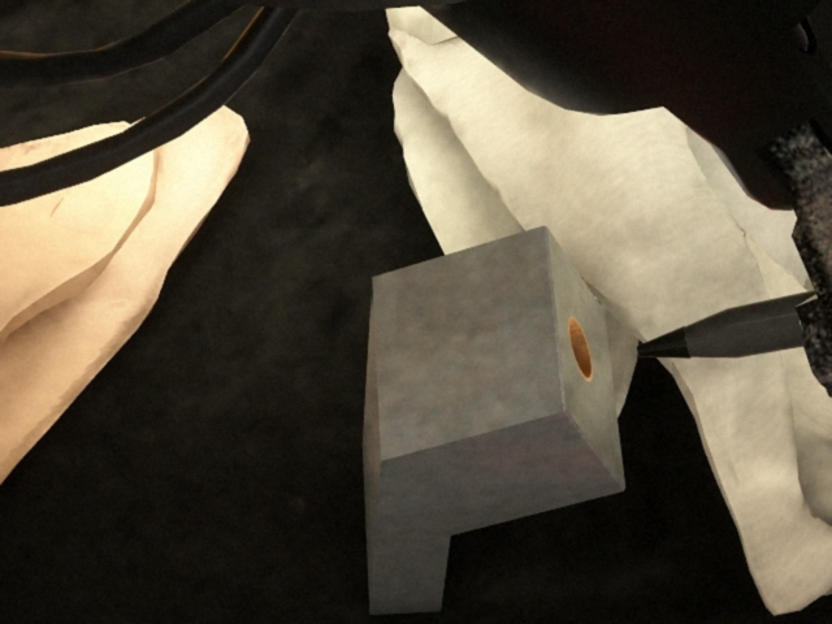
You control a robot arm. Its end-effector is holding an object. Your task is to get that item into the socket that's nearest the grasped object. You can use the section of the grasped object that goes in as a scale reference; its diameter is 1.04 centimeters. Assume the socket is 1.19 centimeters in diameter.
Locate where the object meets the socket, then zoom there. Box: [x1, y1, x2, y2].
[462, 180, 832, 550]
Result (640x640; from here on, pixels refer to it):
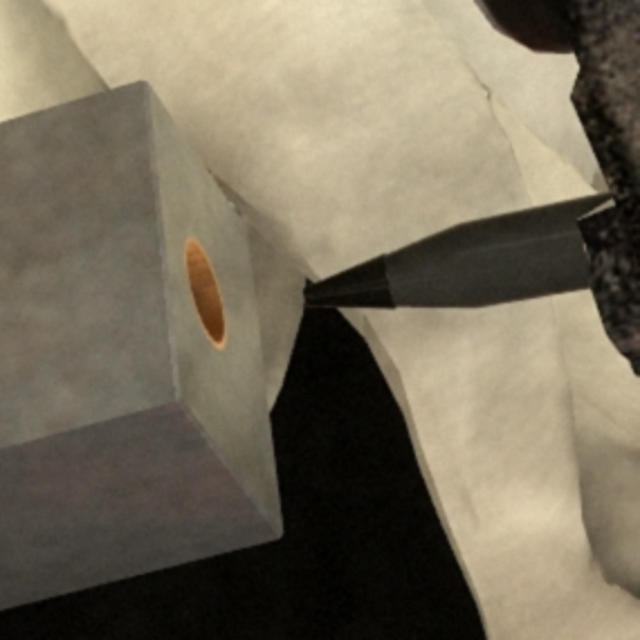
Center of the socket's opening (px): (205, 292)
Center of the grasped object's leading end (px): (304, 297)
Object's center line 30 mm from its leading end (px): (564, 247)
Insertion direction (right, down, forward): [-0.91, 0.27, 0.31]
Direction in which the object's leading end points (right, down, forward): [-0.96, 0.19, 0.20]
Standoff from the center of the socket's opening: 9.7 mm
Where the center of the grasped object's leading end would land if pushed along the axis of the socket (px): (225, 319)
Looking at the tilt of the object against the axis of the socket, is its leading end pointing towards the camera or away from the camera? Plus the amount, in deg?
Towards, 7°
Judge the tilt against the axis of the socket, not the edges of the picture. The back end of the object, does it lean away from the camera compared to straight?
Yes
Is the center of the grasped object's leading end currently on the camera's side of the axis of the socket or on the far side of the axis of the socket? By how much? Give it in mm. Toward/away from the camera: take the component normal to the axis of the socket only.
Far side, 5.7 mm
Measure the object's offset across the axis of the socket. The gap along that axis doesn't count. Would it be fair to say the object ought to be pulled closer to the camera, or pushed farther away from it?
pulled
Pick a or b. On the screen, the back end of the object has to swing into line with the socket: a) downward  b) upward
b
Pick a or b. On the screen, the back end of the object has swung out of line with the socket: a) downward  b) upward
a
